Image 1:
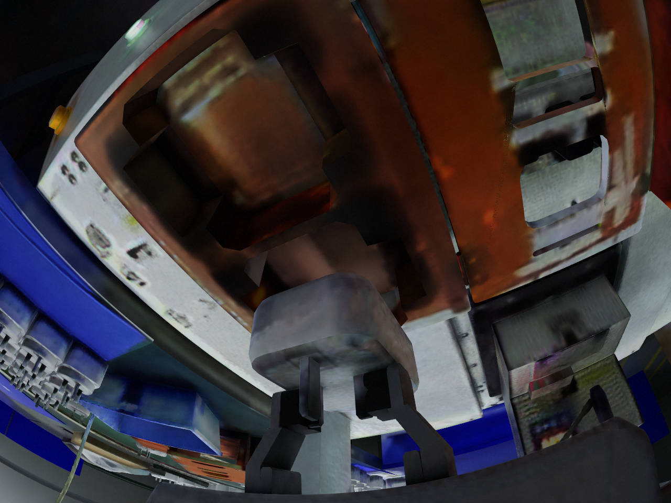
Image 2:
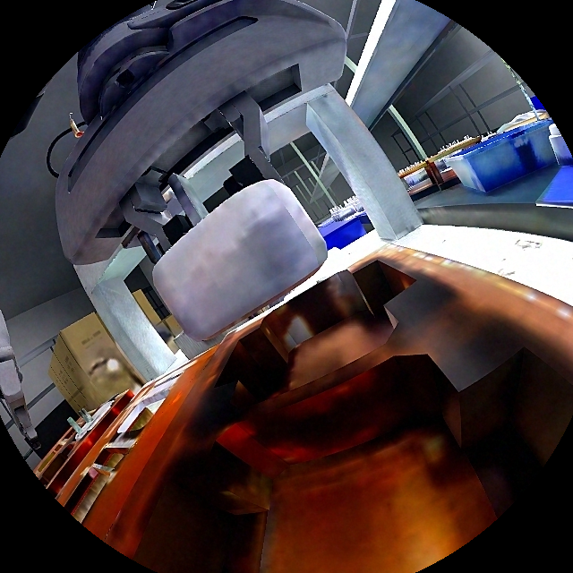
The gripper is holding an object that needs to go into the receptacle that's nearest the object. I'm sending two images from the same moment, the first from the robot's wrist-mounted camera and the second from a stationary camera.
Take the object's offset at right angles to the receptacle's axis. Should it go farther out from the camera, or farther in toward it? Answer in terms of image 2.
Farther in toward the camera, 2.3 mm.

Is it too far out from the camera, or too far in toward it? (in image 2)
Too far out from the camera, 2.3 mm.

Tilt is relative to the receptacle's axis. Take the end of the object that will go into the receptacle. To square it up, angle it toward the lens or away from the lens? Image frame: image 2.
Away from the lens

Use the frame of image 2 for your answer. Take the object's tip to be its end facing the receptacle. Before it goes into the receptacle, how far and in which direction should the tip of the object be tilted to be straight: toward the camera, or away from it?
4° away from the camera
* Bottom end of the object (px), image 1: (340, 327)
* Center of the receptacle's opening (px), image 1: (332, 298)
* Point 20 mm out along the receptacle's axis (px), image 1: (331, 328)
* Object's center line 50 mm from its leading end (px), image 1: (346, 428)
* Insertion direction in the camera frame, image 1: [0.01, -0.64, 0.77]
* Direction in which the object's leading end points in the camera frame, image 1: [-0.04, -0.68, 0.73]
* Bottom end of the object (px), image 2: (273, 287)
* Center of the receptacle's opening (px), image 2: (304, 320)
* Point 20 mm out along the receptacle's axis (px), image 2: (280, 283)
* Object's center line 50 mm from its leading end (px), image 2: (213, 195)
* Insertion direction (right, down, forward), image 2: [0.54, 0.82, 0.19]
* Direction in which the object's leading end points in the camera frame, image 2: [0.55, 0.83, 0.12]
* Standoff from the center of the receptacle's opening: 19.9 mm
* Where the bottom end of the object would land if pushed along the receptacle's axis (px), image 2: (297, 322)
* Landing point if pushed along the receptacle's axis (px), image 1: (340, 297)
